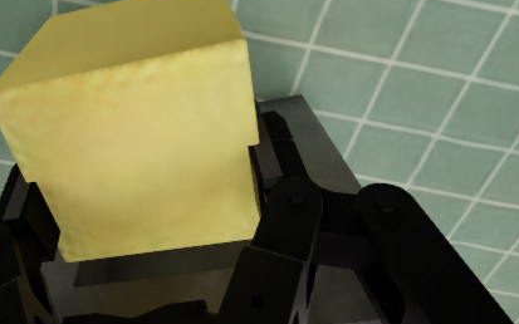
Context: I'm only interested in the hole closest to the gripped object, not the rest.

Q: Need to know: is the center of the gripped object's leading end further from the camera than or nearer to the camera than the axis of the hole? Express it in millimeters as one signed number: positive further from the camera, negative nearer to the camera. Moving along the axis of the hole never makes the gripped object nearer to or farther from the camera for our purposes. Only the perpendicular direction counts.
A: -1
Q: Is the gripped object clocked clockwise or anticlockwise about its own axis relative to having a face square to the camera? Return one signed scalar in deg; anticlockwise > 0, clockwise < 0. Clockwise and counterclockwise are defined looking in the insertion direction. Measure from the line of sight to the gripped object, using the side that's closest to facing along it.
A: -11
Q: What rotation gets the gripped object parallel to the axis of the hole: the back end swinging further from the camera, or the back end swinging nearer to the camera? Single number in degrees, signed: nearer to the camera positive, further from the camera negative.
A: -3
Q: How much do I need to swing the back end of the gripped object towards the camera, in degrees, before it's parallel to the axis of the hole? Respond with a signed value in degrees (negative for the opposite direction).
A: -3
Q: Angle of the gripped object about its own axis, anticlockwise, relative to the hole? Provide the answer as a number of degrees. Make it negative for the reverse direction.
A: 0
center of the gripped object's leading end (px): (166, 185)
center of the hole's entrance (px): (172, 209)
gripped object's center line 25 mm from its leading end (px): (152, 136)
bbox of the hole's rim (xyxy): [72, 151, 276, 287]
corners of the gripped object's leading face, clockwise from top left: (95, 150), (241, 126), (272, 237), (65, 264)
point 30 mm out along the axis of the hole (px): (156, 151)
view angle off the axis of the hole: 50°
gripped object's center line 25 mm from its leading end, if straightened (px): (152, 134)
